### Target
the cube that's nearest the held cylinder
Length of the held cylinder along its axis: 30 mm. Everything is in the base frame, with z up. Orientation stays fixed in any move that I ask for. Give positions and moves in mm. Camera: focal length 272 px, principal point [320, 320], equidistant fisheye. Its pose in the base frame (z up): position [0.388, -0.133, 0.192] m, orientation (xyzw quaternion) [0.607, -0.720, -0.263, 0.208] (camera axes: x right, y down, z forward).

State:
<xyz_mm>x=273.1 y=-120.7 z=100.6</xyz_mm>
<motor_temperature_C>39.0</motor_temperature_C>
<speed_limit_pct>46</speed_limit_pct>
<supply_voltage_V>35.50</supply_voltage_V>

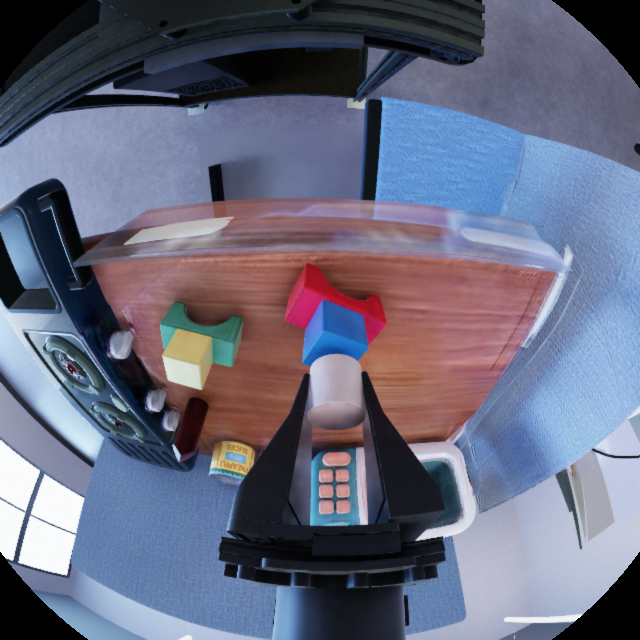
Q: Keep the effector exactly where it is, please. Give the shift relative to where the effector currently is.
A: x=0.0 y=0.0 z=0.0
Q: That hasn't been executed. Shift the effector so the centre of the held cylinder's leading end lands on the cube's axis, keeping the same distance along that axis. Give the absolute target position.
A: x=276.3 y=-120.8 z=100.6
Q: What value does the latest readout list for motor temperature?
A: 39.0 C
